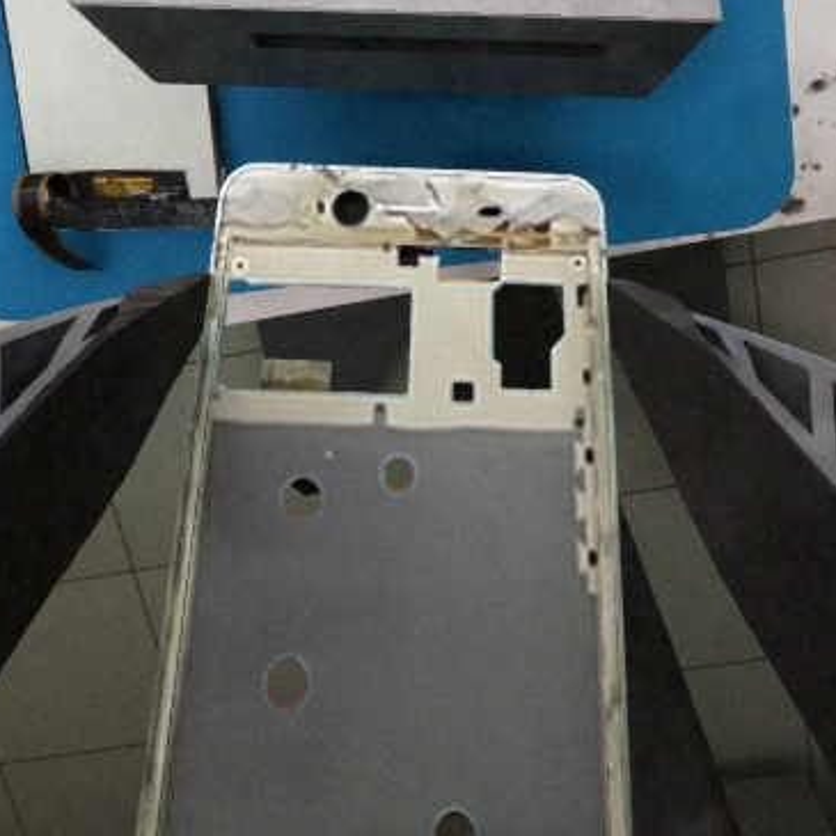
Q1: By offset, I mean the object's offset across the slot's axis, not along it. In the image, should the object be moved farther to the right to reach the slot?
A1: Yes
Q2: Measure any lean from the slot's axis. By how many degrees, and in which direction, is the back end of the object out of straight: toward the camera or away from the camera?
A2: 3°, away from the camera
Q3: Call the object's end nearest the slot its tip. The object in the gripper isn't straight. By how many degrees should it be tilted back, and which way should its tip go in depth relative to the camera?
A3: 3°, tip away from the camera
